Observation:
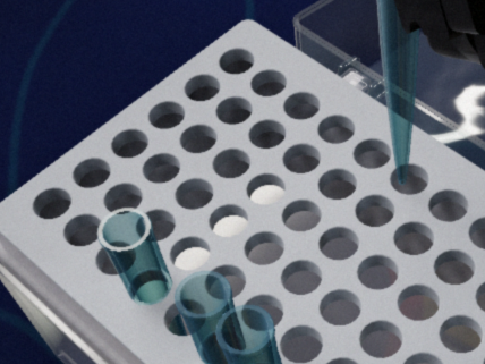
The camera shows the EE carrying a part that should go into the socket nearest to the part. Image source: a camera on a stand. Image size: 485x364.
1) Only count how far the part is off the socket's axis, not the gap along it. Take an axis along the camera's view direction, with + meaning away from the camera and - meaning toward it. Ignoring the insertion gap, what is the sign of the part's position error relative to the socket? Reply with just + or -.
-
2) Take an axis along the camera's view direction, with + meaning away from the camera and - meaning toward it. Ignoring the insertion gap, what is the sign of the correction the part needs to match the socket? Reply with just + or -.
+
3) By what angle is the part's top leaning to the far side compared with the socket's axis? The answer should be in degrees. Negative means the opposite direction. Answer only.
0
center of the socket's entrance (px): (410, 179)
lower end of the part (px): (402, 182)
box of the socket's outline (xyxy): [391, 164, 428, 194]
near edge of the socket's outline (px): (410, 194)
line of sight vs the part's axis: 38 deg
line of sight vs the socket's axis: 38 deg
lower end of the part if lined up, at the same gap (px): (409, 171)
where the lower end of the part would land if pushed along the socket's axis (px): (402, 189)
